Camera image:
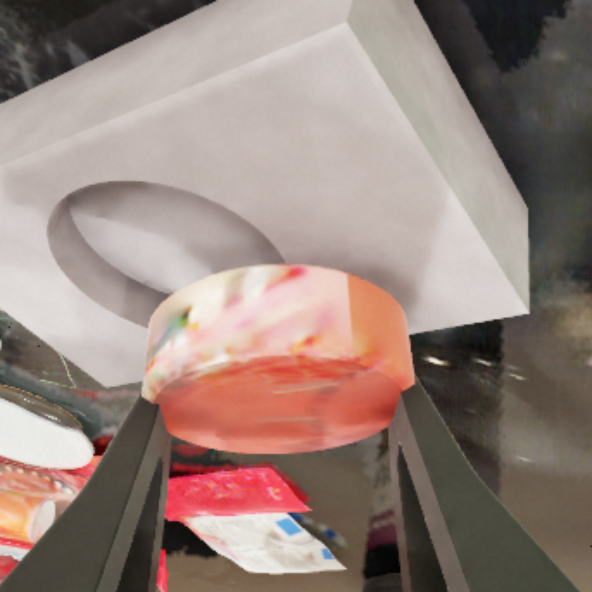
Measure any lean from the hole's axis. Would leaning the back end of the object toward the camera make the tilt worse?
No
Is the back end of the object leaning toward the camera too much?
No
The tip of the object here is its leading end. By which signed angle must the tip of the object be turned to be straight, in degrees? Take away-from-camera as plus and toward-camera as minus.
+2°
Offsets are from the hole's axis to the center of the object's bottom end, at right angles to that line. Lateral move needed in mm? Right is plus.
-25.5 mm
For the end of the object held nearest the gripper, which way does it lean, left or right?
right
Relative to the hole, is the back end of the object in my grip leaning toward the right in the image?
Yes
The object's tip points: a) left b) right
a
